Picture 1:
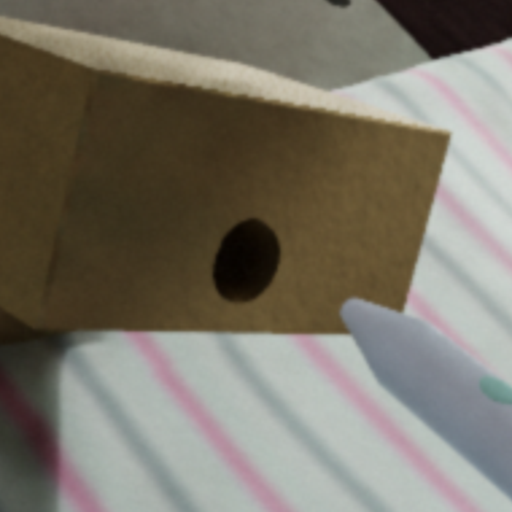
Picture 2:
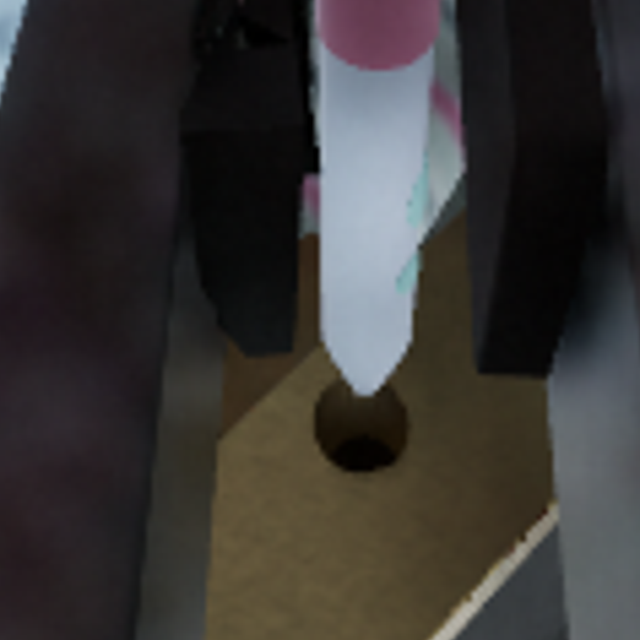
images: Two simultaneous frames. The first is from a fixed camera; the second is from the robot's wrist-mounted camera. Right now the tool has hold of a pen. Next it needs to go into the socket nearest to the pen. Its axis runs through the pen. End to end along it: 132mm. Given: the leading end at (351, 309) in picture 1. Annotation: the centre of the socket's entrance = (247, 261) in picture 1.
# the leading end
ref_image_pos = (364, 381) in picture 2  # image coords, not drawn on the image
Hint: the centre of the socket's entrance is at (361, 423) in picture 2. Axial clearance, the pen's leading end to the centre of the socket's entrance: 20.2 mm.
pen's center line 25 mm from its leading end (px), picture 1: (476, 413)
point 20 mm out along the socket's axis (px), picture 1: (352, 311)
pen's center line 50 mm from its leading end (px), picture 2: (374, 112)
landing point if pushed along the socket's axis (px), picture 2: (366, 422)
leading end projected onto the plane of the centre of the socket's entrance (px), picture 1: (244, 258)
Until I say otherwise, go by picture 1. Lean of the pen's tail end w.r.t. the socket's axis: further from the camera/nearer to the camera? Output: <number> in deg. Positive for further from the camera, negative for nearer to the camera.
-7
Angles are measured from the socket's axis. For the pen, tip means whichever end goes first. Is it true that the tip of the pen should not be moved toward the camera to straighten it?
No
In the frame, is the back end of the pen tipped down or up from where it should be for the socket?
down
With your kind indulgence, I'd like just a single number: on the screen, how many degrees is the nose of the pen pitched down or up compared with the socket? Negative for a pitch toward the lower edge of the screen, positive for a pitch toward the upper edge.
+10°
